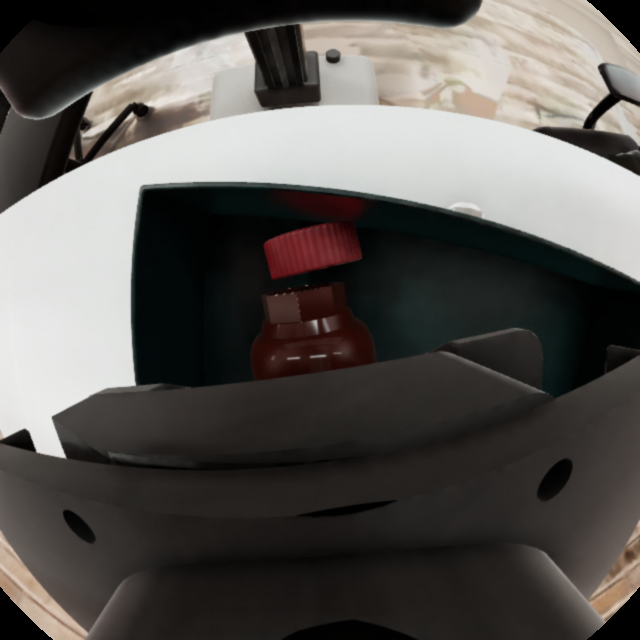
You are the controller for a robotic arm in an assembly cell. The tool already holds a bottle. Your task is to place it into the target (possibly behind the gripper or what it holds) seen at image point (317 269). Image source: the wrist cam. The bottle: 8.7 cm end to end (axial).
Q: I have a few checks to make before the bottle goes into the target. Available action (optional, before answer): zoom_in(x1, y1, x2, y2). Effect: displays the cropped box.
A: zoom_in(200, 190, 430, 420)
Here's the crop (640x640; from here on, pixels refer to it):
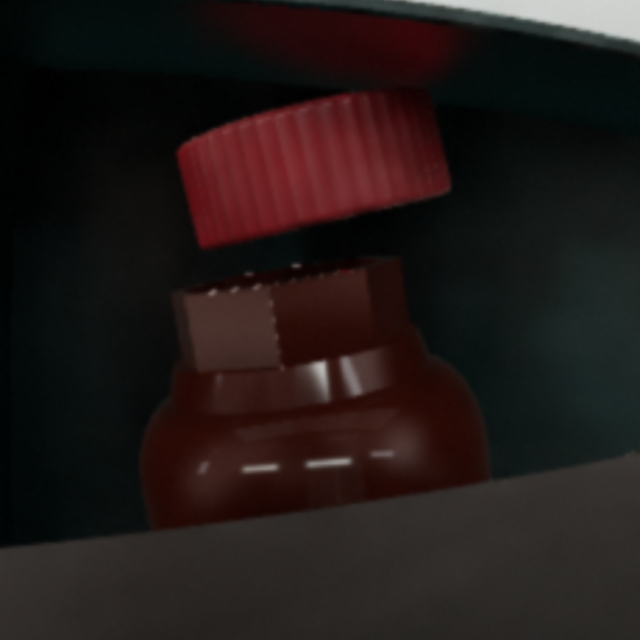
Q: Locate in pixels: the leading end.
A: [283, 273]
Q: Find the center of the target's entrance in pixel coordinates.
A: [326, 220]
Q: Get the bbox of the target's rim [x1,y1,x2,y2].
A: [216, 195, 437, 247]
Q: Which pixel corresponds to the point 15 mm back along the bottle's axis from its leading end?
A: [301, 390]
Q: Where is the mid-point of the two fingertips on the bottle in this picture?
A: [340, 599]
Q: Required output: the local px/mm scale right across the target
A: 7.5
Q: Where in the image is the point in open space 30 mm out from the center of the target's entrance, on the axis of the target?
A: [377, 432]
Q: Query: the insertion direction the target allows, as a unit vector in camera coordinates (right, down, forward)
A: [-0.23, -0.95, -0.19]
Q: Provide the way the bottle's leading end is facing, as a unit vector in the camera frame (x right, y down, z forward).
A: [-0.15, -0.97, -0.18]
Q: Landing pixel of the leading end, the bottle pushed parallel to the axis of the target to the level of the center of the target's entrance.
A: [273, 234]
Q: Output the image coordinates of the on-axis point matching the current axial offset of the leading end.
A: [335, 256]
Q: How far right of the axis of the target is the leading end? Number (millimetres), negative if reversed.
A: -7
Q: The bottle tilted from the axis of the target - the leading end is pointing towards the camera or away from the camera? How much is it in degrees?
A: 0 degrees
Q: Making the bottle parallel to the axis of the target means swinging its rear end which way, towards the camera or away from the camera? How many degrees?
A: 0 degrees
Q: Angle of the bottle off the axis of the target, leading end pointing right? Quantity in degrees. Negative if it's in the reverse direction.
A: 5
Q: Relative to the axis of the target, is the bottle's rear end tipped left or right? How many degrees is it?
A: 5 degrees left
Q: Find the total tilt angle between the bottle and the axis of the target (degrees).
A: 5
